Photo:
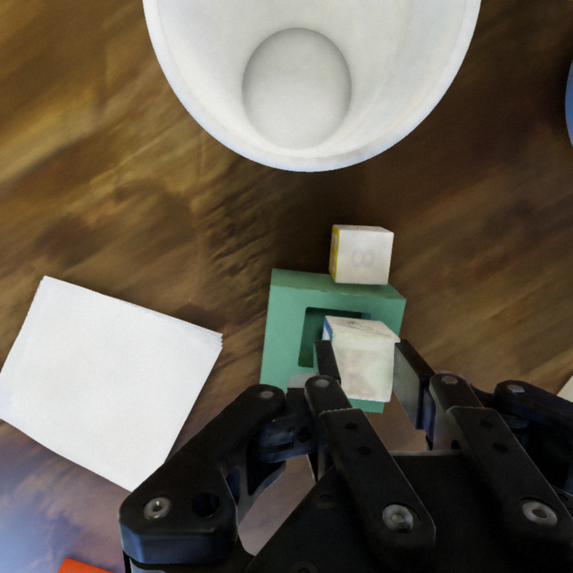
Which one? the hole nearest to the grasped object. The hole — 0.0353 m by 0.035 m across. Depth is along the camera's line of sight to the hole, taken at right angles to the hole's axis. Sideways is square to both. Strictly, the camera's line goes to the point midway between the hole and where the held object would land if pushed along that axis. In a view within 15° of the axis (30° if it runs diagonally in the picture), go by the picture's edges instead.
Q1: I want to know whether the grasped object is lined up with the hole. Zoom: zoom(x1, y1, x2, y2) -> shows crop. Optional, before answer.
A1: zoom(250, 280, 430, 460)
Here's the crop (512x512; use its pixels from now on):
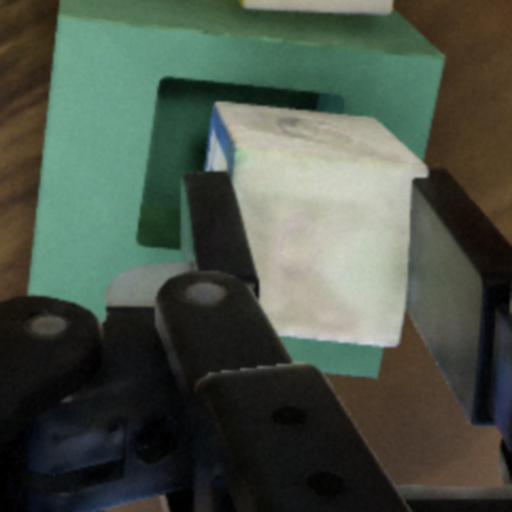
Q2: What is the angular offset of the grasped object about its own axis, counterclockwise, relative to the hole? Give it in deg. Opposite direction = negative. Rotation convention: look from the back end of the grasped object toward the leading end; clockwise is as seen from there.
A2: 0
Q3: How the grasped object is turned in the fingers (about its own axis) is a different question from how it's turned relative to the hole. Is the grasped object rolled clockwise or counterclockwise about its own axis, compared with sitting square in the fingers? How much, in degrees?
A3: 7 deg clockwise
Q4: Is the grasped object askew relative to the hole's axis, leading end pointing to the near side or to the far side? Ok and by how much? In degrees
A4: 7 deg to the far side
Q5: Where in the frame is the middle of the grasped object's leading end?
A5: [283, 187]
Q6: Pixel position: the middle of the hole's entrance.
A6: [238, 172]
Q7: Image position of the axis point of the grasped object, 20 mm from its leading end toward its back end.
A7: [304, 225]
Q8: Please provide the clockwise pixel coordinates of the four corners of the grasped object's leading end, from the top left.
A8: [211, 99], [377, 117], [353, 273], [191, 256]
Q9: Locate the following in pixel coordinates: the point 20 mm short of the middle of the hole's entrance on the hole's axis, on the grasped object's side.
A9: [254, 219]
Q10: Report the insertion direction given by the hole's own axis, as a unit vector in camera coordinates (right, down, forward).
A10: [-0.01, -0.27, 0.96]
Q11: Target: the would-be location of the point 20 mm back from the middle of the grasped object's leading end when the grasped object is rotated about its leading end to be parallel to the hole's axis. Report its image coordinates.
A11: [305, 238]
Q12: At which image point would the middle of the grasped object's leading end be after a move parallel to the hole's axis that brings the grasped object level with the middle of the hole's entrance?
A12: [275, 166]
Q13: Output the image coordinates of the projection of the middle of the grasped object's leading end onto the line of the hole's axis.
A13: [245, 193]
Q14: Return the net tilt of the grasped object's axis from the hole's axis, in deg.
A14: 7
